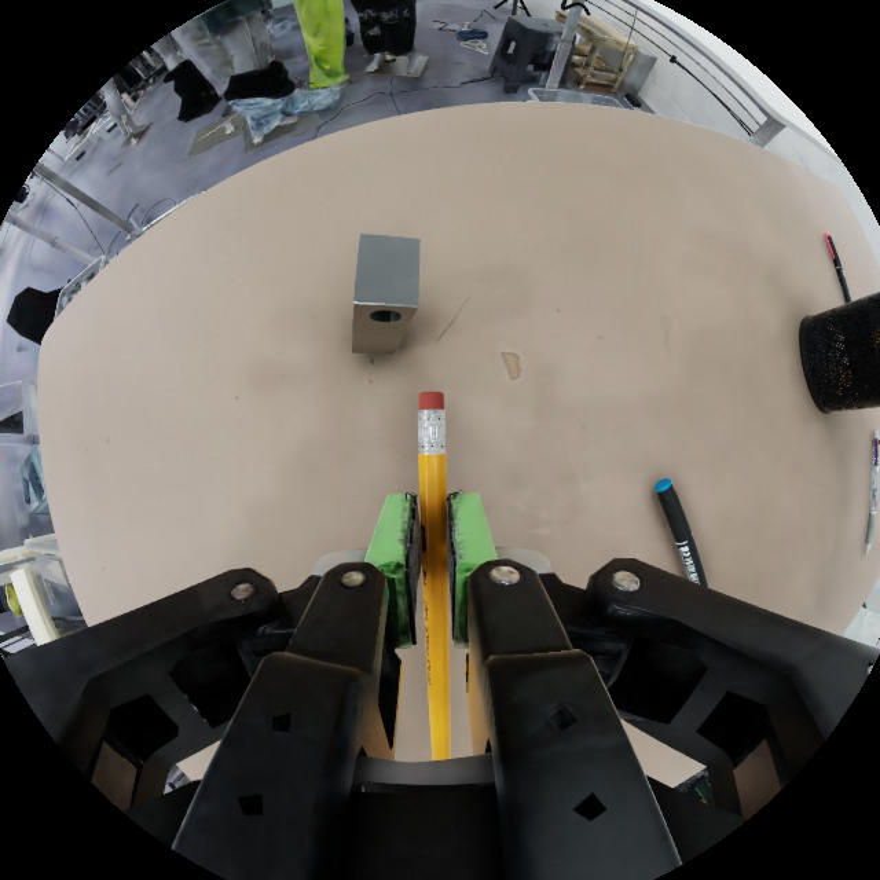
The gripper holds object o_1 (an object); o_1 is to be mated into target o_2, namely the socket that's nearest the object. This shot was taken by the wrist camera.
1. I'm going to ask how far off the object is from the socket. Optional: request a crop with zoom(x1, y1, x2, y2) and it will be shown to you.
zoom(300, 230, 570, 500)
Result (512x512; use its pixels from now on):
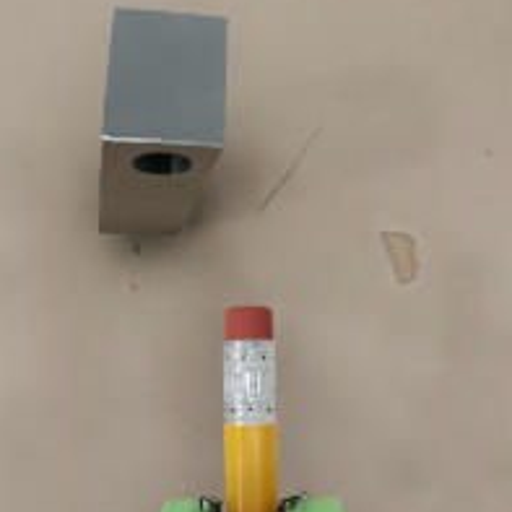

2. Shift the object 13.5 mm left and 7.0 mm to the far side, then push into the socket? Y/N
No. Tilt the object's back end 2° to the near side, pivoting on its leading end. Then make that move, and push it straight in.

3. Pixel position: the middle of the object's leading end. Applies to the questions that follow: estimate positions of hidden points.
(248, 308)

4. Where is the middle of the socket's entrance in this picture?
(162, 164)

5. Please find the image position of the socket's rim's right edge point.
(192, 164)

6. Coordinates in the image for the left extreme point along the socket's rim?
(131, 164)

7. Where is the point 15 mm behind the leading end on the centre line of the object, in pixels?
(250, 411)

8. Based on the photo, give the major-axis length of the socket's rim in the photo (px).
61 px

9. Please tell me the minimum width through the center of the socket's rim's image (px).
22 px

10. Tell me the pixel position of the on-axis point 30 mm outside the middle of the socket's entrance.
(157, 346)

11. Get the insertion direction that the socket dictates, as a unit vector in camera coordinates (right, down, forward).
[0.00, -1.00, 0.02]

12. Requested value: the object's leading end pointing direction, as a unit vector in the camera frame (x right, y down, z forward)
[-0.02, -1.00, -0.03]

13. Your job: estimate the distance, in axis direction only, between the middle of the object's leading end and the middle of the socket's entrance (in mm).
25.0 mm

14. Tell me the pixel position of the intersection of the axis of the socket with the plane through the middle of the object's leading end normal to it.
(157, 314)

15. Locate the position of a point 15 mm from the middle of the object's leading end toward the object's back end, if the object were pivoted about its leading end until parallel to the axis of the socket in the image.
(248, 411)
